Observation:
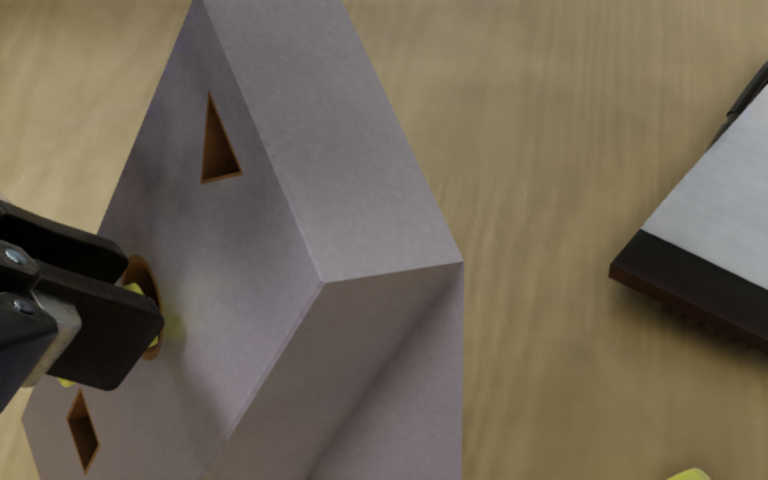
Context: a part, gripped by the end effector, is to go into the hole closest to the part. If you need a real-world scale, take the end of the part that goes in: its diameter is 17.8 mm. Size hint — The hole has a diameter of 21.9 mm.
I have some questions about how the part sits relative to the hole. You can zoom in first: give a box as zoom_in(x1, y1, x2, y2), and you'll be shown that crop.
zoom_in(80, 220, 280, 420)
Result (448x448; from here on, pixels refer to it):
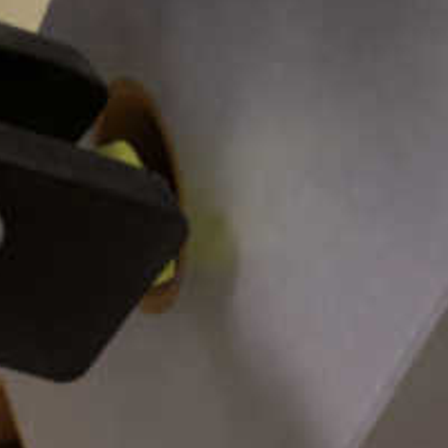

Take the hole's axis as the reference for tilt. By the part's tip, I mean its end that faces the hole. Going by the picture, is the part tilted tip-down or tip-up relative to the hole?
tip-up

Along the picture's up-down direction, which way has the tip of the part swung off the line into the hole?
Upward

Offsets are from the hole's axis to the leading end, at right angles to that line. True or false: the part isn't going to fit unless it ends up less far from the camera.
False

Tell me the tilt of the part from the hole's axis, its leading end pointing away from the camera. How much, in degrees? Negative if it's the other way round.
-9

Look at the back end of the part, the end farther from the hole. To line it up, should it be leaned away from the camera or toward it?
Toward it

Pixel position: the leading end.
[145, 209]

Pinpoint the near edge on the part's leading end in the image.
[162, 209]

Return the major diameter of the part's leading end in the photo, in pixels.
147 px

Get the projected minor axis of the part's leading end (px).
32 px

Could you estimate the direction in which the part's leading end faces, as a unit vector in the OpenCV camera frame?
[0.87, -0.33, 0.36]

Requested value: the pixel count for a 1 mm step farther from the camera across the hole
3.5

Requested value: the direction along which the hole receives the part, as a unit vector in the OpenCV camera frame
[0.86, -0.12, 0.50]

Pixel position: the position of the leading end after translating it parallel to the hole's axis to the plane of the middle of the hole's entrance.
[184, 203]
